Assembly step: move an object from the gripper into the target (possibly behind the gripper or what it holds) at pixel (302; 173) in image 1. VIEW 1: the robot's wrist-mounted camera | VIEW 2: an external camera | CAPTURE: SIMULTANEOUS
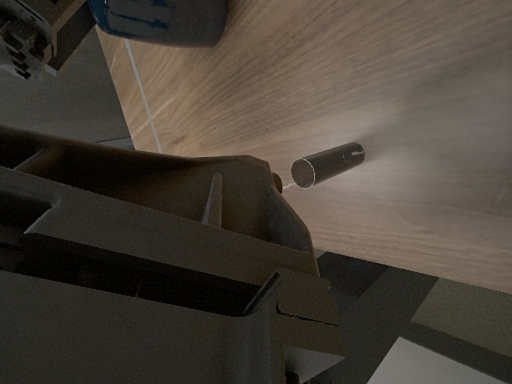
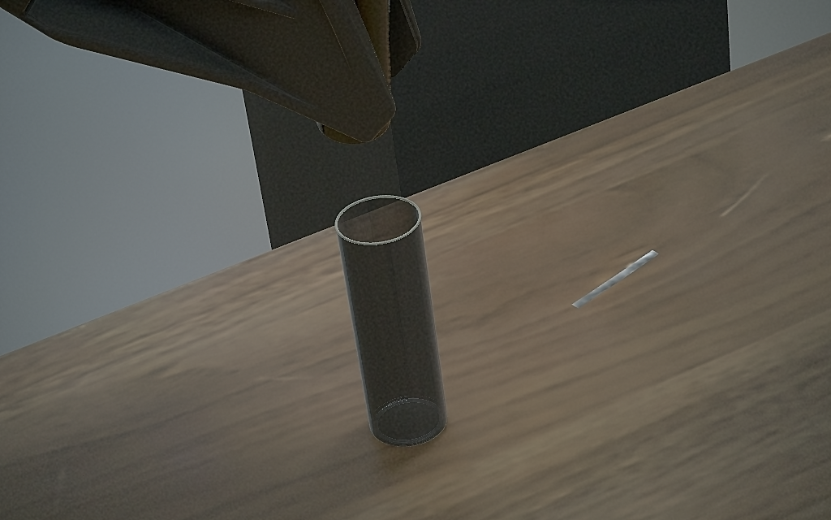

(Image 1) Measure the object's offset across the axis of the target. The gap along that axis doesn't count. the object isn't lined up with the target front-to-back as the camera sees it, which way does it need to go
back, away from the camera

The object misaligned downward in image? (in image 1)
Yes

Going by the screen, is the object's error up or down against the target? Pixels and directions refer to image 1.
The error is down on the screen.

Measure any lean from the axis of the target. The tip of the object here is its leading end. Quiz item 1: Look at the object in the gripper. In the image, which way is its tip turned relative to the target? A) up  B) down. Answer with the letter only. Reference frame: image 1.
B
